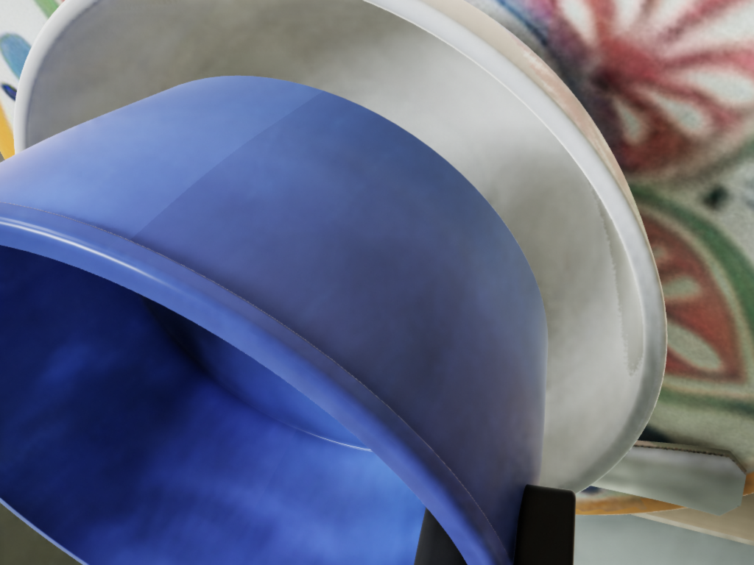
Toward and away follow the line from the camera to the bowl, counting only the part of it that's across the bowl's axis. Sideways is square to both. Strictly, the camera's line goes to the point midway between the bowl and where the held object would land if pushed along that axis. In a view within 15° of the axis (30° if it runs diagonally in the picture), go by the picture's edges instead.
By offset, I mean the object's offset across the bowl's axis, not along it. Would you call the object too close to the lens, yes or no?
Yes
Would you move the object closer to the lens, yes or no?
No
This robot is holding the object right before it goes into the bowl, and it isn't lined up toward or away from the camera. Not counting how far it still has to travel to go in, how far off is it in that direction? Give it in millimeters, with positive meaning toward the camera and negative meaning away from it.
+10.4 mm
